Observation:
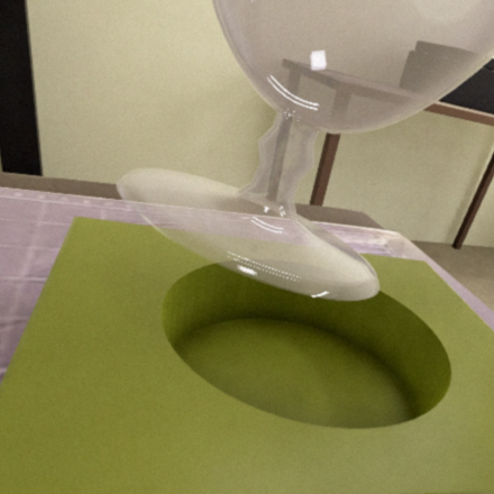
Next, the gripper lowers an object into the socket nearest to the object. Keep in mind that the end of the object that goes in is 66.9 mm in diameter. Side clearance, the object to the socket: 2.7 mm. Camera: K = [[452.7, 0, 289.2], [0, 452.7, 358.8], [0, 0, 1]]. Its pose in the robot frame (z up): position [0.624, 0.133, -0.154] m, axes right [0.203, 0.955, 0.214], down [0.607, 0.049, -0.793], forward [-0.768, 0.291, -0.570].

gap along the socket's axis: 15.7 mm
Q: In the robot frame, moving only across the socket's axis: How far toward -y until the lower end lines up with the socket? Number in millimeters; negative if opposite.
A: -14.2
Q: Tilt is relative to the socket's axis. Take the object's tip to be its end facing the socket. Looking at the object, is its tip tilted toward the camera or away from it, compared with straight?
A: toward
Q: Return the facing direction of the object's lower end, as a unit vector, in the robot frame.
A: [0.06, -0.19, -0.98]
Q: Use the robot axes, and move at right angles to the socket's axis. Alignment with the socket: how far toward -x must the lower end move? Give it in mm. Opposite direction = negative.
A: -15.7
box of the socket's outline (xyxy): [160, 259, 451, 428]
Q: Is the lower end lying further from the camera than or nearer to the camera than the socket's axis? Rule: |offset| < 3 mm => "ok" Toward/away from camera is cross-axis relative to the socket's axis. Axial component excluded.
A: further
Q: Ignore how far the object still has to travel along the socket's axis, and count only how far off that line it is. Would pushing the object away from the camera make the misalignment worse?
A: Yes
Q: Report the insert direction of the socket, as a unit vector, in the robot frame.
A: [0.00, 0.00, -1.00]
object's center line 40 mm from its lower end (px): (323, 53)
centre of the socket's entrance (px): (310, 324)
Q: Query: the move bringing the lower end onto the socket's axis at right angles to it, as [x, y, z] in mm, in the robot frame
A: [15.7, 14.2, 0.0]
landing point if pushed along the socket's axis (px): (246, 288)
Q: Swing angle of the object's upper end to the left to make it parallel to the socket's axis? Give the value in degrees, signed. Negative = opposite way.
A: 9
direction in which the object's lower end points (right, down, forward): [-0.38, 0.81, 0.46]
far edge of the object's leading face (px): (268, 208)
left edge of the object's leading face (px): (126, 177)
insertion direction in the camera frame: [-0.21, 0.79, 0.57]
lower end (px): (256, 232)
